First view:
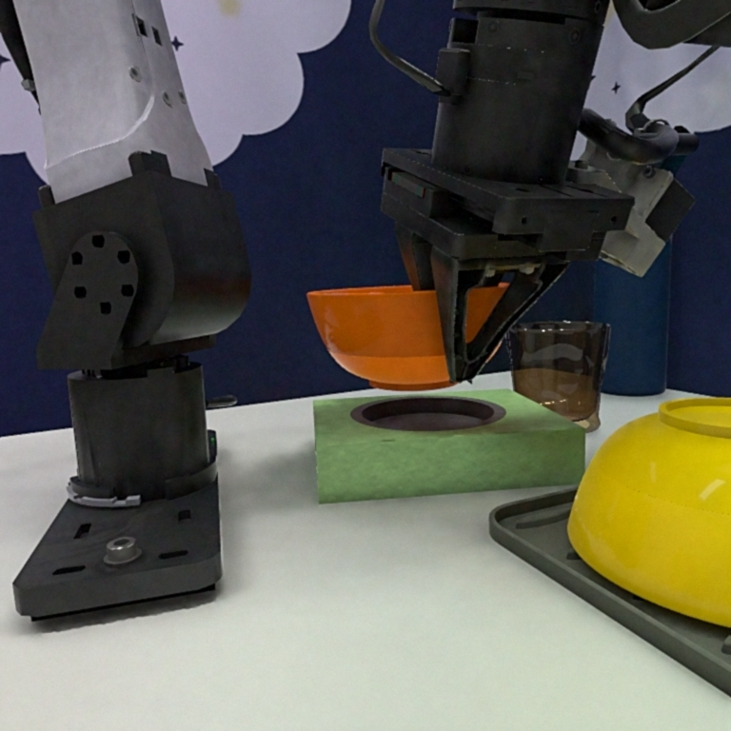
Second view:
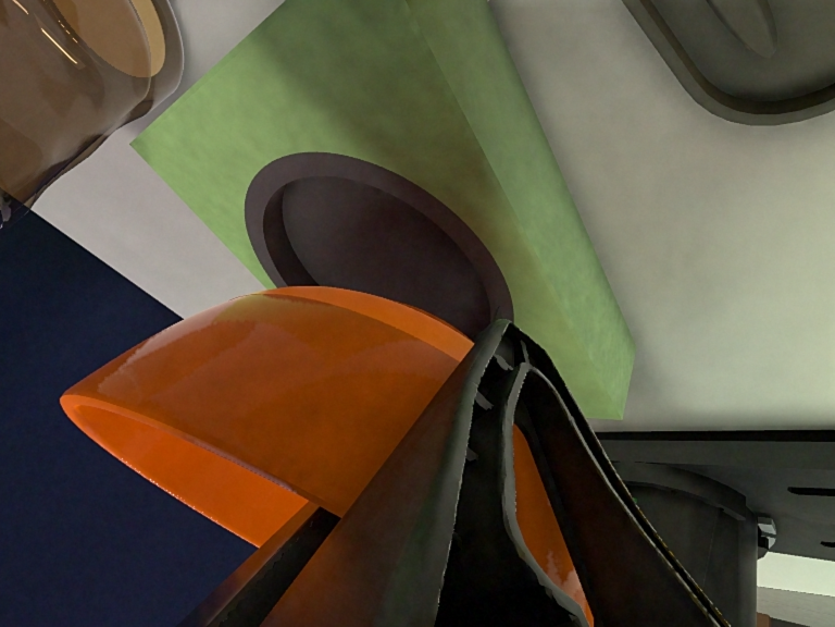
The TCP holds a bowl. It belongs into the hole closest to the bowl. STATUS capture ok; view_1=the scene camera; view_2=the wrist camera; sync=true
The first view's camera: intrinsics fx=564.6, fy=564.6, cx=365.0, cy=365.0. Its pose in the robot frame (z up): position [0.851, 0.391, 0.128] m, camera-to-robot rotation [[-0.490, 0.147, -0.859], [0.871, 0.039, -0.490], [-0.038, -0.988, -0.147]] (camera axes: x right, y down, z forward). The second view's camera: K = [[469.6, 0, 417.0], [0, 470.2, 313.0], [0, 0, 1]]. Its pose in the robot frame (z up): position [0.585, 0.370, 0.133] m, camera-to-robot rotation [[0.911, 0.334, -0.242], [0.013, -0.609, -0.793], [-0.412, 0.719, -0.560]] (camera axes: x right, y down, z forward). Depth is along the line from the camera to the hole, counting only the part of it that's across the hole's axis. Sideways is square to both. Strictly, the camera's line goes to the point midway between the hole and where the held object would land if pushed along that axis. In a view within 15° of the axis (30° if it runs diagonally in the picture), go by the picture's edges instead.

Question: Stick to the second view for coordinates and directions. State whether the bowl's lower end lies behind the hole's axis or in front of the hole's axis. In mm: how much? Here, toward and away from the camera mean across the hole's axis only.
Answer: 11.8 mm in front

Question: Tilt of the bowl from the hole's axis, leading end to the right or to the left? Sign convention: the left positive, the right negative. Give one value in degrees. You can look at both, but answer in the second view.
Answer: 1

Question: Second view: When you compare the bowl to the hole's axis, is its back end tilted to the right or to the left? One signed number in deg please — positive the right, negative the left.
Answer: 1

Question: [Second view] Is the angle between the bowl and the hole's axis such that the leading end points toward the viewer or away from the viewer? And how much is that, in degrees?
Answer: 0°

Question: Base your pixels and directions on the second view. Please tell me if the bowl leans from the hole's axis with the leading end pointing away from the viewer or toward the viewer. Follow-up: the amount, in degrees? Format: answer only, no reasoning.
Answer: 0°

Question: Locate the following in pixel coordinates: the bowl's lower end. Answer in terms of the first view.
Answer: (414, 382)

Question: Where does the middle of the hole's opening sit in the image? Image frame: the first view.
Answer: (427, 411)

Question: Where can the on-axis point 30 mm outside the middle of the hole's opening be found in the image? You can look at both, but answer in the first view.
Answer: (426, 364)

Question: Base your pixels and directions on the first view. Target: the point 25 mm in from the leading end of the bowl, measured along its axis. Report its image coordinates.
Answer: (412, 339)

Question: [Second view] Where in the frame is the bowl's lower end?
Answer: (411, 362)

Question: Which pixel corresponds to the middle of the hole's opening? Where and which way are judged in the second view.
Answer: (371, 286)

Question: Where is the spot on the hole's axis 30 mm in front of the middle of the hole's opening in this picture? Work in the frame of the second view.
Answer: (323, 355)

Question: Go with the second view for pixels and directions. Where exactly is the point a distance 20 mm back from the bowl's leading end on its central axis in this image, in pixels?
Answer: (380, 422)

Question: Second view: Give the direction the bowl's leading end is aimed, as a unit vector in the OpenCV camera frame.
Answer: [0.40, -0.72, 0.56]

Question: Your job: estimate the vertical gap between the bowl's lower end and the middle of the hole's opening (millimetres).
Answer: 23.2

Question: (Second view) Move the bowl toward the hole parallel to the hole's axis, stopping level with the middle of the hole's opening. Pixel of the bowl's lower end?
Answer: (442, 305)

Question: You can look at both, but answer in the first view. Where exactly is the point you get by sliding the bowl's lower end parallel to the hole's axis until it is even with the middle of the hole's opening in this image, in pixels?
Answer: (415, 420)

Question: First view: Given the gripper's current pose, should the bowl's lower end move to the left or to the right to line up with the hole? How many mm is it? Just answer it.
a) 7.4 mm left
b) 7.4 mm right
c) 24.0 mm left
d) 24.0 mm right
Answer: b

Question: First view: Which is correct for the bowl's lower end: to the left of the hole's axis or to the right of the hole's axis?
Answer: left
